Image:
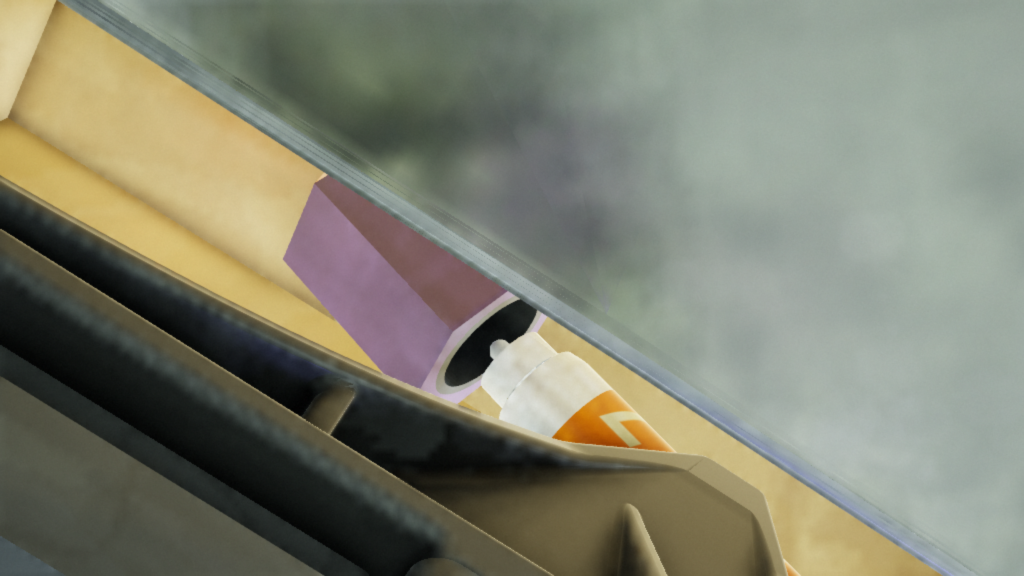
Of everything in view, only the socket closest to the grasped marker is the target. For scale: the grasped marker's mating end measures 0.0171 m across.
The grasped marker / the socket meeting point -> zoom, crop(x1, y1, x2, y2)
crop(360, 220, 650, 510)
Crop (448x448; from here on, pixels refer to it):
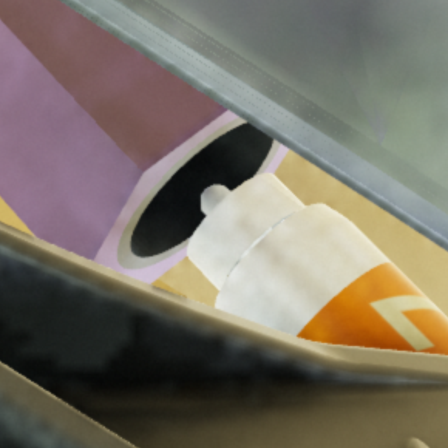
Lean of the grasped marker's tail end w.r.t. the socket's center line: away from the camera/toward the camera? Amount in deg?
0°
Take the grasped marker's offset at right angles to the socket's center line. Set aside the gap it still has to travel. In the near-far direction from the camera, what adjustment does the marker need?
Move it farther from the camera.
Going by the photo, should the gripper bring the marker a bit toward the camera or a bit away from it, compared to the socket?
A bit away from the camera, 5.2 mm.
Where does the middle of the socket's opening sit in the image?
[203, 189]
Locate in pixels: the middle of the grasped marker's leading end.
[206, 190]
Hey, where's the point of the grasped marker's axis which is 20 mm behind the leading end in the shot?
[335, 323]
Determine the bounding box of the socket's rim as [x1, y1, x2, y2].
[130, 119, 274, 257]
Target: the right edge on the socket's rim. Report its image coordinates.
[272, 124]
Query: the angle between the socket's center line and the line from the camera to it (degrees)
71°
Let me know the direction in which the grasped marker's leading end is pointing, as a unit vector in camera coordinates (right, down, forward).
[-0.67, -0.66, 0.34]
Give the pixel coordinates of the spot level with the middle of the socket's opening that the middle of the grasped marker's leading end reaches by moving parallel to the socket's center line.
[193, 177]
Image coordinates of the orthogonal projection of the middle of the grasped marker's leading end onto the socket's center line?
[215, 201]
